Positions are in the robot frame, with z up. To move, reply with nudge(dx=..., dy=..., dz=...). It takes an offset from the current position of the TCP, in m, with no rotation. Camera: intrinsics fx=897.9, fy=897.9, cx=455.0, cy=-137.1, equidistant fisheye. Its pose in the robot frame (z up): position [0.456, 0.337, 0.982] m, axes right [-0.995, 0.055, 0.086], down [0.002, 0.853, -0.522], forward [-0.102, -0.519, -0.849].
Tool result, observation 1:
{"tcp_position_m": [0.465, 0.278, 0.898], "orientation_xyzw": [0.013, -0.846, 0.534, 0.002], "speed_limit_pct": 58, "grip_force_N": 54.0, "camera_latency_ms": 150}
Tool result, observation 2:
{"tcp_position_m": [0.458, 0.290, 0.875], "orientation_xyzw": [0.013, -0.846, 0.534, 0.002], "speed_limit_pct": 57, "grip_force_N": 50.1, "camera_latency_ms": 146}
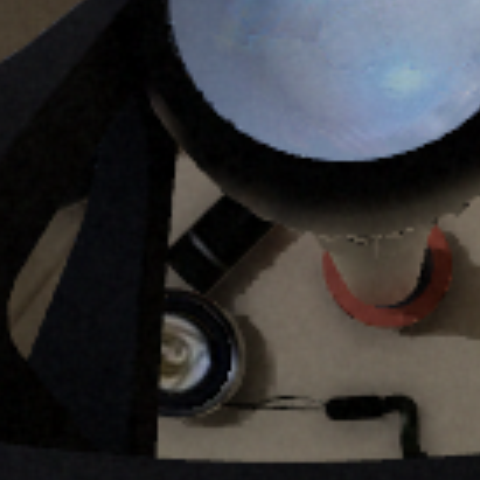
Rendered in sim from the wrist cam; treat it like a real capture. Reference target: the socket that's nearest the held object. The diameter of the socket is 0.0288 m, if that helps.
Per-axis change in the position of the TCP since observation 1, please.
[-0.007, 0.012, -0.023]
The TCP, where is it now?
[0.458, 0.290, 0.875]
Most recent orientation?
[0.013, -0.846, 0.534, 0.002]
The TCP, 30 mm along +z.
nudge(dx=0.000, dy=0.000, dz=0.030)
